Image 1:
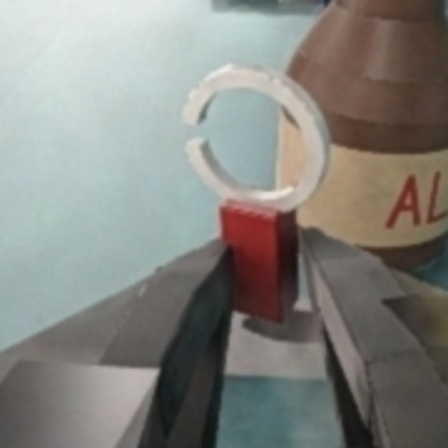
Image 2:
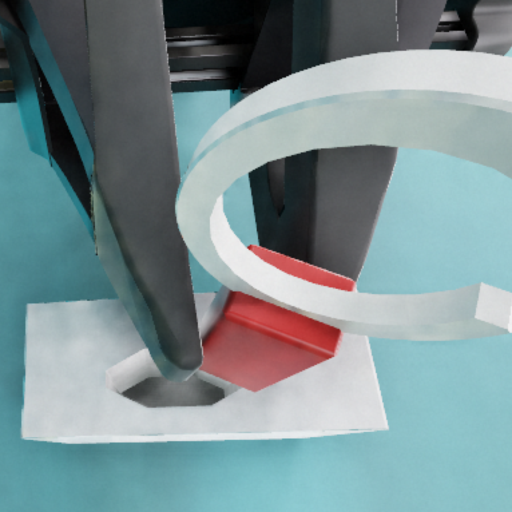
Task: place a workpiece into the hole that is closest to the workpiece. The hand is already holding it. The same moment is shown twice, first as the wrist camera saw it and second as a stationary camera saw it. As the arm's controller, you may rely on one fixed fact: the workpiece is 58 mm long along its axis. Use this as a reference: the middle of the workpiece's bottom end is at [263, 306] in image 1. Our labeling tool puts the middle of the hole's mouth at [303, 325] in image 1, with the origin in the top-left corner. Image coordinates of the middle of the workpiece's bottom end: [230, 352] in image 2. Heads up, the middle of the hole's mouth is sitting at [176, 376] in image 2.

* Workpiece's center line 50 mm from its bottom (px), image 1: [252, 104]
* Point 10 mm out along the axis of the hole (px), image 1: [306, 293]
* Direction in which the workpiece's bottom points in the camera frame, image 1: [0.02, 0.90, 0.44]
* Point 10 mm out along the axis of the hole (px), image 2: [179, 366]
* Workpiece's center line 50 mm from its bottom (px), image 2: [418, 181]
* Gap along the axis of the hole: 7.7 mm
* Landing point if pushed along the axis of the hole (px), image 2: [224, 361]
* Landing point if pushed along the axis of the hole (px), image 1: [262, 331]
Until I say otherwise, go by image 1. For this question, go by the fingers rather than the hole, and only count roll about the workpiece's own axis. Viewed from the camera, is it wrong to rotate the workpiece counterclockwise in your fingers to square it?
No
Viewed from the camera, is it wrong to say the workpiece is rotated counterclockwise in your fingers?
Yes
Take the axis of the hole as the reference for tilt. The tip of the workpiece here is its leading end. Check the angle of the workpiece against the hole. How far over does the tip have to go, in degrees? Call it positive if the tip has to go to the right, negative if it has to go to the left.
-5°
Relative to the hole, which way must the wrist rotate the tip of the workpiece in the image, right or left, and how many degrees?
Left, 5 degrees
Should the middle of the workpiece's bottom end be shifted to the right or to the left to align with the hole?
Right
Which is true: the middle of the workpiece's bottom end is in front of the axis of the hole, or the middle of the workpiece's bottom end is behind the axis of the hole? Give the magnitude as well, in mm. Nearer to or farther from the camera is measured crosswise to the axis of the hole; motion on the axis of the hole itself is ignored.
In front, 3.2 mm
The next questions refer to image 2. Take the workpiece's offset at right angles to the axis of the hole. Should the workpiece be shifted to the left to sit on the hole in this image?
Yes
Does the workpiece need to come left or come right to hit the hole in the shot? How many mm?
Left, 9.6 mm
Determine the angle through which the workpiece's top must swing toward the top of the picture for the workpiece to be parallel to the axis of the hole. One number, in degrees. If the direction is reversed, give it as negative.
0
